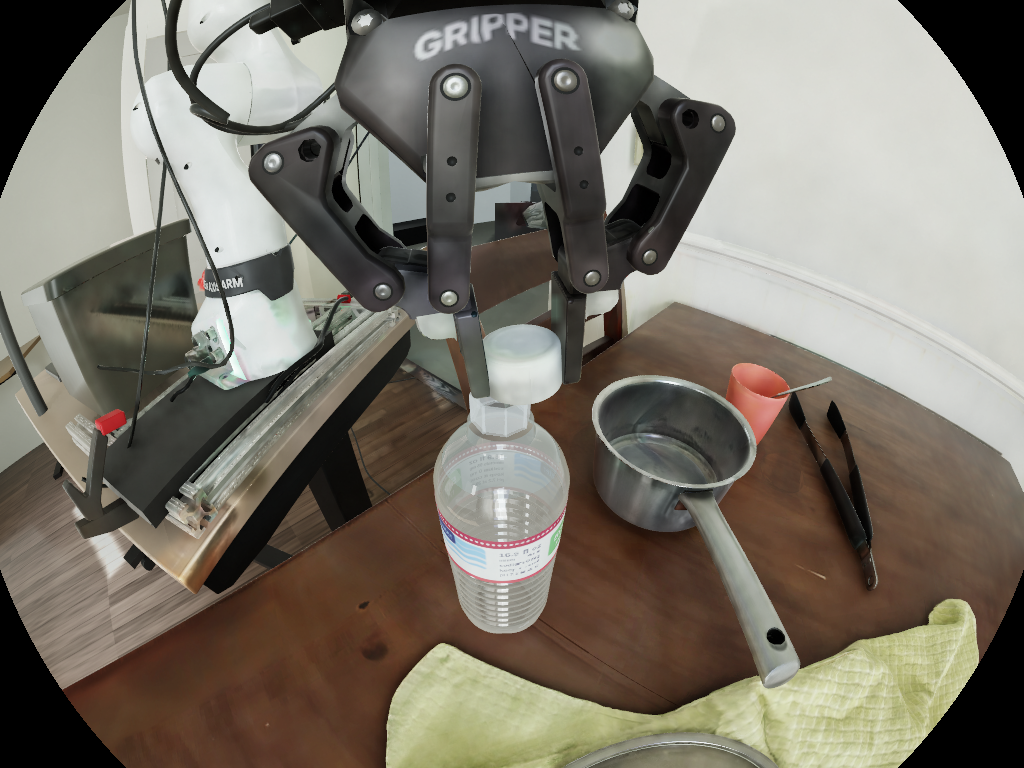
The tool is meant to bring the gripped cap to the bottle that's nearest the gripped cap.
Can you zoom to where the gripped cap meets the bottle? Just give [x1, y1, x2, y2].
[430, 280, 590, 440]
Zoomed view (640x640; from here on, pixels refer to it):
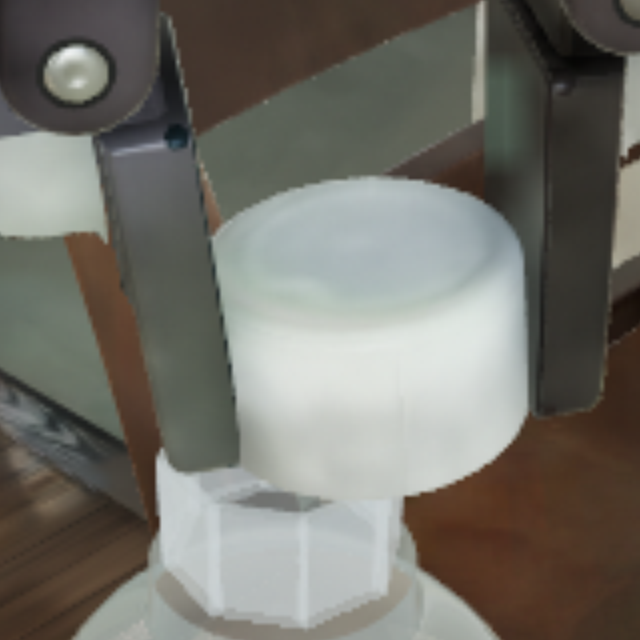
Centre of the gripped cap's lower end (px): (370, 401)
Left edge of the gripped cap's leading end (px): (213, 411)
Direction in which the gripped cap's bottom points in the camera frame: [0.08, 0.80, 0.59]

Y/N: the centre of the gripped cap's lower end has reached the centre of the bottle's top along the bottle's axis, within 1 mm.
No
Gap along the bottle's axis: 6.4 mm
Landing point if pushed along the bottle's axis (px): (368, 457)

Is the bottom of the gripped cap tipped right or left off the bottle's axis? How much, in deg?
5.4° right

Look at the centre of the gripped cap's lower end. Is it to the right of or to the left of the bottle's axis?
Right

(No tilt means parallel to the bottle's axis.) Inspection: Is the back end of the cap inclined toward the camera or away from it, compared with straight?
The back end is inclined 3.3° toward the camera.

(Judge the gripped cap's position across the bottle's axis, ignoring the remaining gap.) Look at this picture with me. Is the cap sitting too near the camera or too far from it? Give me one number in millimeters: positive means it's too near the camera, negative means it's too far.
+1.5 mm

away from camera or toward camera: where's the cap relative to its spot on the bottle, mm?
toward camera, 1.5 mm
